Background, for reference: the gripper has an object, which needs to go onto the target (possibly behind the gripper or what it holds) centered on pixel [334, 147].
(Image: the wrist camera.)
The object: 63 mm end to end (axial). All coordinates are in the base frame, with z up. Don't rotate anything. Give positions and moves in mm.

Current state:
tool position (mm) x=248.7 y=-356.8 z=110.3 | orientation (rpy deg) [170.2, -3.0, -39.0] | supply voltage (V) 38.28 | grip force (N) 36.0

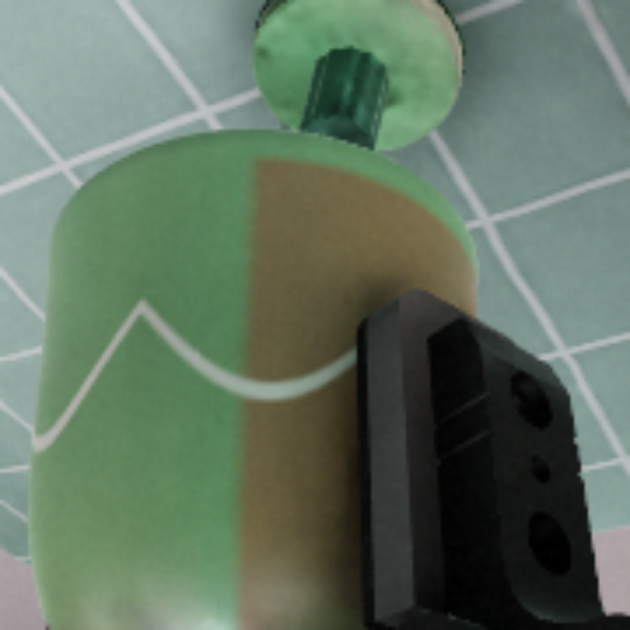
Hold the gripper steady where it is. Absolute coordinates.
x=248.7 y=-356.8 z=110.3
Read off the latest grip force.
36.0 N
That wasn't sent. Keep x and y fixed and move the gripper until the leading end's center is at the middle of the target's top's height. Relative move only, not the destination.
x=0.0 y=0.0 z=-34.8
